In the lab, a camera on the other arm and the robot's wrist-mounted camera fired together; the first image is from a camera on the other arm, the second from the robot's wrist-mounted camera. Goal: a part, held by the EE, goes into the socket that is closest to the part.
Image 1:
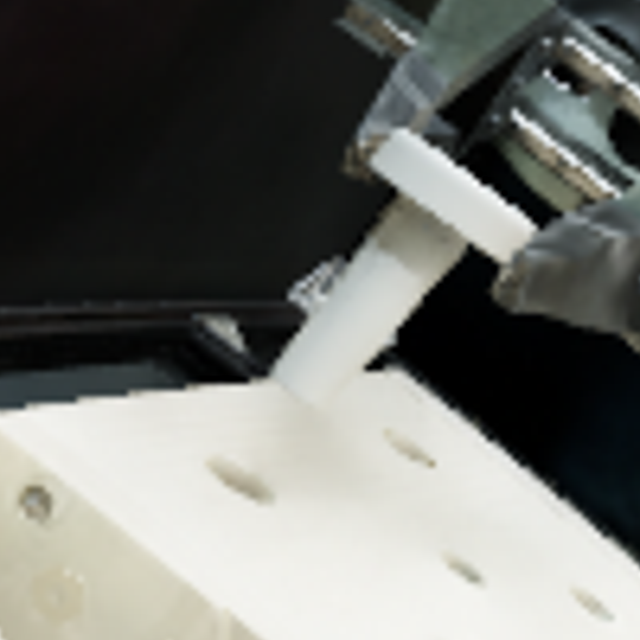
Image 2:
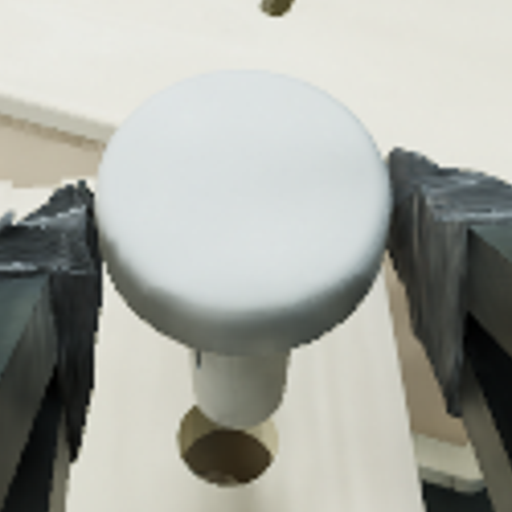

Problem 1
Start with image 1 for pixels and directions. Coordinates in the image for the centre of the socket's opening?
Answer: (240, 479)
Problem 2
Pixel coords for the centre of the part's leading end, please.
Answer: (297, 392)
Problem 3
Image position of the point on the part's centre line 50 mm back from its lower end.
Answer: (451, 198)
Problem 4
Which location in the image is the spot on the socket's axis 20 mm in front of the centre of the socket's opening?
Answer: (293, 402)
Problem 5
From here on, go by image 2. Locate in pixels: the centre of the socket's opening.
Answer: (228, 438)
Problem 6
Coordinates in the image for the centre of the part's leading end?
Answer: (238, 384)
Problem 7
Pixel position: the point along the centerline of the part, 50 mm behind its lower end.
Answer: (242, 206)
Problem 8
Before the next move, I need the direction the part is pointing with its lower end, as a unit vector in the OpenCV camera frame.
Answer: [0.03, 0.62, 0.78]
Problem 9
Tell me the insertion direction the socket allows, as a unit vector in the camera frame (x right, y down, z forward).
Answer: [0.03, 0.72, 0.70]
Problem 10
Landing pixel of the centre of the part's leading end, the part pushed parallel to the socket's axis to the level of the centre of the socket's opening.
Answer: (238, 456)
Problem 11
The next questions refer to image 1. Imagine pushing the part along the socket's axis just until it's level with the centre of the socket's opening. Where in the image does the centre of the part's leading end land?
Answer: (241, 473)
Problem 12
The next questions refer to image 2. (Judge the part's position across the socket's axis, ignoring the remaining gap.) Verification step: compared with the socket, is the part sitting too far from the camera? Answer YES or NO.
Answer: NO
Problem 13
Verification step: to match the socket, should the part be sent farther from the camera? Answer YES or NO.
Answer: YES
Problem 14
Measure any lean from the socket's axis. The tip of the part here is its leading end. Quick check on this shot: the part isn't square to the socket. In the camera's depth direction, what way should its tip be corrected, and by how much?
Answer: Toward the camera, 7°
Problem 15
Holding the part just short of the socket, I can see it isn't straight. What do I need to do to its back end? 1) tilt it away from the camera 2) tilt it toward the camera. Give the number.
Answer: 1
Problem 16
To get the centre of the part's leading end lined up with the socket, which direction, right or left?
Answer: Left
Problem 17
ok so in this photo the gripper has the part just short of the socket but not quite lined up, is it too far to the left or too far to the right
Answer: too far to the right
